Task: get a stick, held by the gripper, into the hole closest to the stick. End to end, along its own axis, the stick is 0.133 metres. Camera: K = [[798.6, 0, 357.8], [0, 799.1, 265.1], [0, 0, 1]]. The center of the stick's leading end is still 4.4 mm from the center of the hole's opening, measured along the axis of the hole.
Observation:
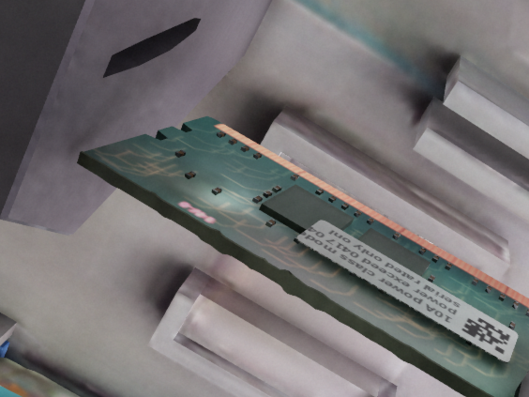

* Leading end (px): (150, 135)
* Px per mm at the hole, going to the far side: 2.0
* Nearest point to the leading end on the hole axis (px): (188, 63)
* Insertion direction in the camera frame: [-0.86, -0.51, -0.11]
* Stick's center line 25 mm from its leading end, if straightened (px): (313, 231)
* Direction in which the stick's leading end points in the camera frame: [-0.85, -0.50, 0.13]
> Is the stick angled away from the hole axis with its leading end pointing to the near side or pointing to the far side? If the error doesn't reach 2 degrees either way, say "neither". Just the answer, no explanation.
Far side
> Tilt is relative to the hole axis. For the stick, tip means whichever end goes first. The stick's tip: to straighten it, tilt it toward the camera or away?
Toward, by 13°.
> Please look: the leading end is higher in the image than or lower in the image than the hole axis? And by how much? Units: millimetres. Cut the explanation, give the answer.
Lower, 10.6 mm
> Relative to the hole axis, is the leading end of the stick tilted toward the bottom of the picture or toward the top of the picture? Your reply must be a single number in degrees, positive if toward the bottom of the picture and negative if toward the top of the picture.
+1
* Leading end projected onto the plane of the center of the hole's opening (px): (121, 118)
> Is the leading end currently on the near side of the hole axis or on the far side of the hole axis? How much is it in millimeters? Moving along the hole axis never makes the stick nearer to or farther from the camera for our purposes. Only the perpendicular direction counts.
Far side, 2.3 mm
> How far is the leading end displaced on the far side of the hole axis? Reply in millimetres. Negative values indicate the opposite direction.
+2.3
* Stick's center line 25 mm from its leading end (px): (310, 229)
